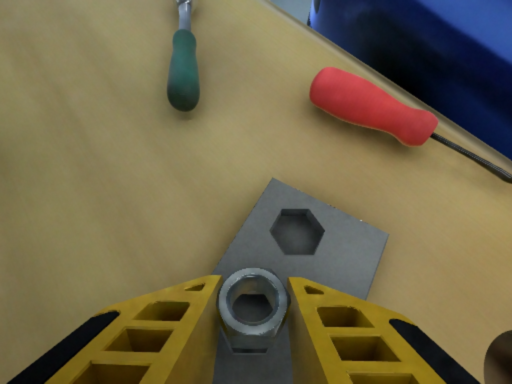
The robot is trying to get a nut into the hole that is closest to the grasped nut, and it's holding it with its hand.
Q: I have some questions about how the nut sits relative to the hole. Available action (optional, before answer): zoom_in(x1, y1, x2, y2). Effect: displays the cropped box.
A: zoom_in(200, 254, 330, 384)
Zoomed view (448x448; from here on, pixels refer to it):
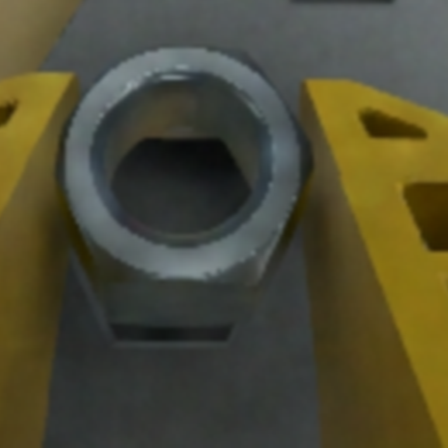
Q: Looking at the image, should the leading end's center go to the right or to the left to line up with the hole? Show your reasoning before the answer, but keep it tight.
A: Leading end at (180, 204), hole at (170, 233)
Gap along the axis ≈ 22.6 mm
Pushed straight in, it lands at (184, 213)
Its miss has a component of 13.8 px to the right
Scale that way ≈ 8.22 px/mm
Offset = 13.8 / 8.22 = 1.7 mm
=> Left
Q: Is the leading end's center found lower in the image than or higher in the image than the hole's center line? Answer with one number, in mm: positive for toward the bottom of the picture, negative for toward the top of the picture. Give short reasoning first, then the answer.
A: Leading end at (180, 204), hole at (170, 233)
Gap along the axis ≈ 22.6 mm
Pushed straight in, it lands at (184, 213)
Its miss has a component of 19.7 px toward the top of the picture
Scale that way ≈ 9.13 px/mm
Offset = 19.7 / 9.13 = 2.2 mm
=> -2.2
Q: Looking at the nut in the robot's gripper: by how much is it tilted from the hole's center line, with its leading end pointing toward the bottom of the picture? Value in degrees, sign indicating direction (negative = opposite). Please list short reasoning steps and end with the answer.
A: Leading end at (180, 204)
10 mm back along its center line: (182, 158)
If it were straight, that would be at (179, 199)
The difference has a component of 41.3 px toward the top of the picture
At about 11.92 px/mm, that's 41.3 / 11.92 = 3.5 mm
Its back end leans asin(3.5 / 10) = 20° that way, so its leading end points toward the bottom of the picture
=> 20
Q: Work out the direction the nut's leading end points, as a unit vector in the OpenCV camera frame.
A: [-0.02, 0.74, 0.67]
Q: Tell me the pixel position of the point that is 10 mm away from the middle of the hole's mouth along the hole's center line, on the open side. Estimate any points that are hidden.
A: (167, 231)
